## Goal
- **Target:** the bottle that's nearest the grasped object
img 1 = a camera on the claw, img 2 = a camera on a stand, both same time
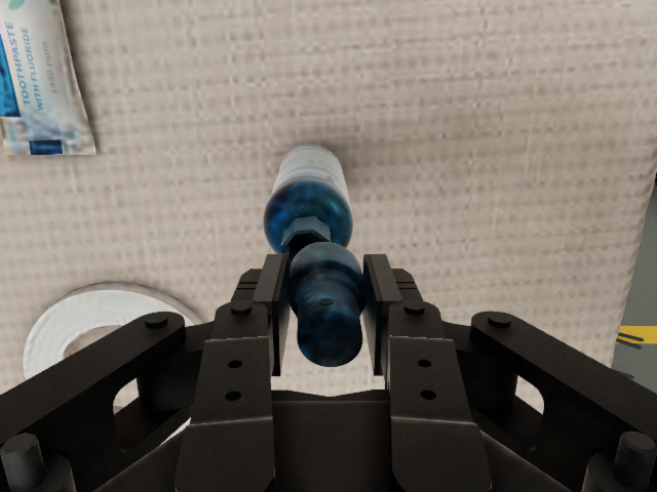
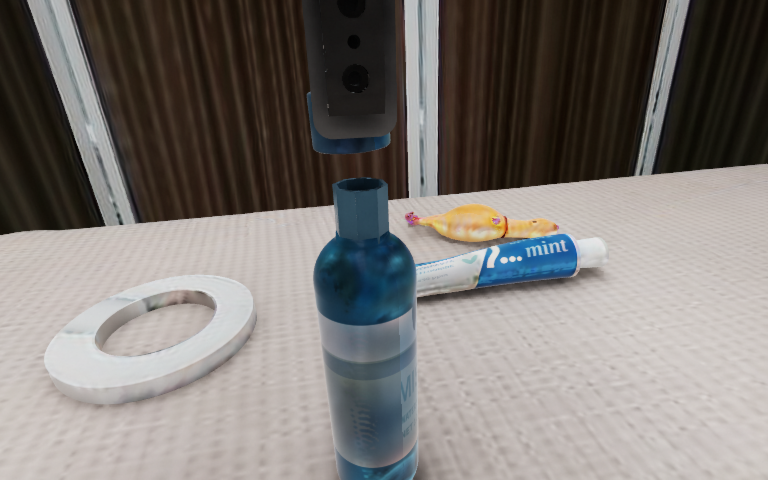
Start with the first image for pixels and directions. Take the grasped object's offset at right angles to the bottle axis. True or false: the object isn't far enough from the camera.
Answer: False

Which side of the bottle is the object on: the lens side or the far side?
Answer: the far side

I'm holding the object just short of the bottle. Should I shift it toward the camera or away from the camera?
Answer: I should shift it toward the camera.

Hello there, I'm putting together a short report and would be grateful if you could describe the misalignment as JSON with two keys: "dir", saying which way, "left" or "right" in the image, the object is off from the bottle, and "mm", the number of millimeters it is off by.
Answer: {"dir": "right", "mm": 7.0}
